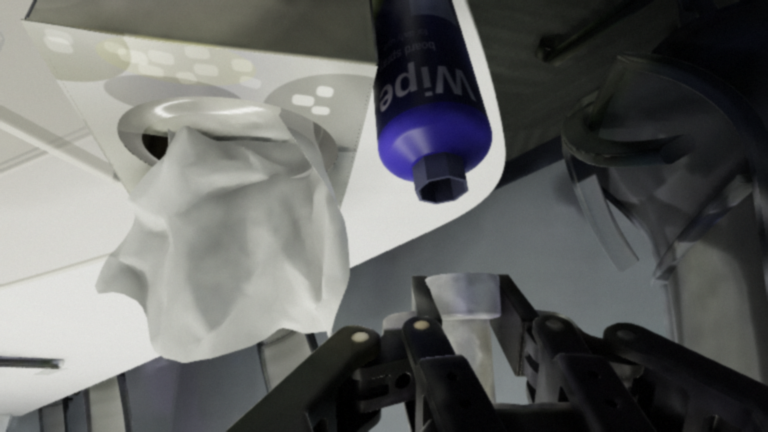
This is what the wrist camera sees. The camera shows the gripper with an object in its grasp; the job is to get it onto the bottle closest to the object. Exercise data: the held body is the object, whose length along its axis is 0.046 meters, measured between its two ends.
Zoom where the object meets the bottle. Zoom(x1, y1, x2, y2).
zoom(300, 80, 580, 360)
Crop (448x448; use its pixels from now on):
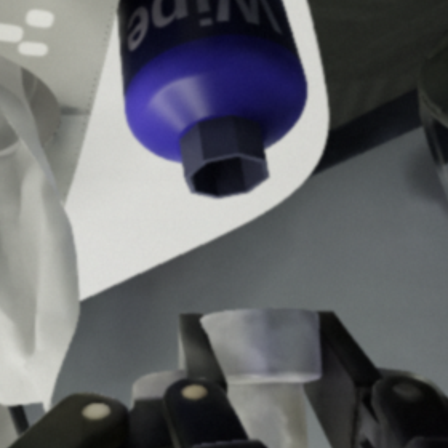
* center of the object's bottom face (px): [258, 316]
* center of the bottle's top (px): [227, 177]
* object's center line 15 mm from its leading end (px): [262, 379]
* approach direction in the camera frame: [-0.08, -0.88, 0.46]
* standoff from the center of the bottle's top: 36.9 mm
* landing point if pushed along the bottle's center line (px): [236, 186]
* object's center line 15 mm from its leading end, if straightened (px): [268, 377]
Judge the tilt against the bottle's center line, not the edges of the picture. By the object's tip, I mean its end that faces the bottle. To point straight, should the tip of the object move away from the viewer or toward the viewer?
away
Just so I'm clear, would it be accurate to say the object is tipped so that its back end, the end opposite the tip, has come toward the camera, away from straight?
No
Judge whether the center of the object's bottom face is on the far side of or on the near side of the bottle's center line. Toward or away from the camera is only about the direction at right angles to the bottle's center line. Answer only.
far side
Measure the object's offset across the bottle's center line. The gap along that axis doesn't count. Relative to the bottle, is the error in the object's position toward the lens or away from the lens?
Away from the lens
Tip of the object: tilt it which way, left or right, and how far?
5.4° to the left
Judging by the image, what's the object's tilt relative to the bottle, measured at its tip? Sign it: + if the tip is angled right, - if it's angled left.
5.4°
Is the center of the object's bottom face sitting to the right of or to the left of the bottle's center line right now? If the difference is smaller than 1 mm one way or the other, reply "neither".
right
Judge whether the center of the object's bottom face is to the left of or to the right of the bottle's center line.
right
